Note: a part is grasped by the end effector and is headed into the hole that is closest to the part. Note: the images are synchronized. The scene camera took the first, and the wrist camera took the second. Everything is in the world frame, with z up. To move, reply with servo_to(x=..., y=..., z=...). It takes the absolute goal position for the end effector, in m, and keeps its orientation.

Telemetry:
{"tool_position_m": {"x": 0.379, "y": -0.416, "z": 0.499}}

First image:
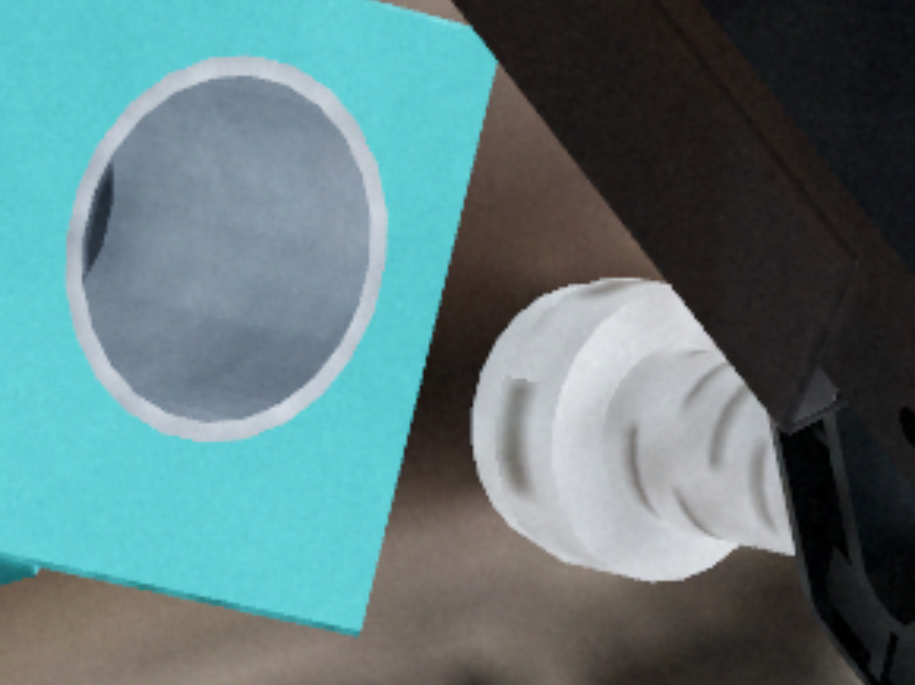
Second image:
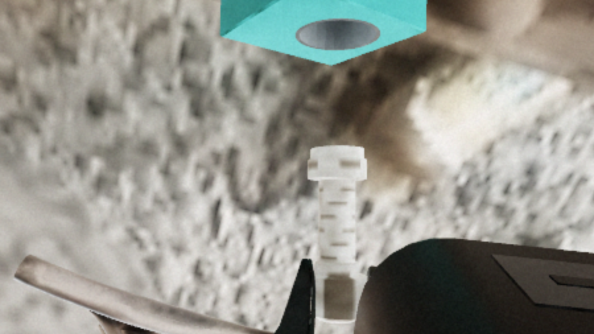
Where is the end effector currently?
{"x": 0.379, "y": -0.416, "z": 0.499}
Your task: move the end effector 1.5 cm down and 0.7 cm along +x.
servo_to(x=0.386, y=-0.416, z=0.484)
